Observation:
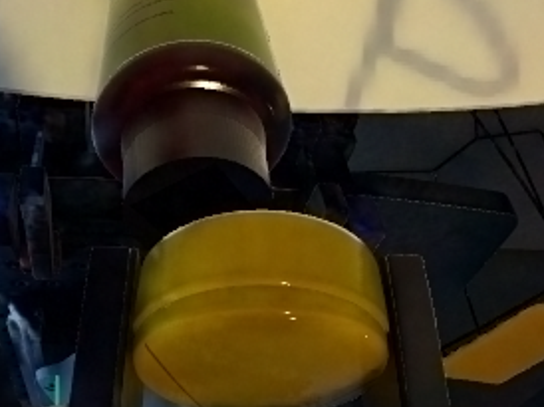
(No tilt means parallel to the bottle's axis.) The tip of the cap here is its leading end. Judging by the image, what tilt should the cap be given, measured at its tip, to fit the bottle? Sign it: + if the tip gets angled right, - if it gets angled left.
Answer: -6°
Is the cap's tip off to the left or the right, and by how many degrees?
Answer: The right, 6°
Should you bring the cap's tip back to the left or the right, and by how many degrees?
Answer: The left, 6°
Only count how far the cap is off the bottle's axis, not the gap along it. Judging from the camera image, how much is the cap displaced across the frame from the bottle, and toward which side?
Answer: 10 mm toward the right
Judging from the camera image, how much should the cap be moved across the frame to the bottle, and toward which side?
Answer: 10 mm toward the left
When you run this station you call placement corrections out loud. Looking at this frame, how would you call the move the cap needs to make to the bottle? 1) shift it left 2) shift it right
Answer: 1
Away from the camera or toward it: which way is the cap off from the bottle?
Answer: toward
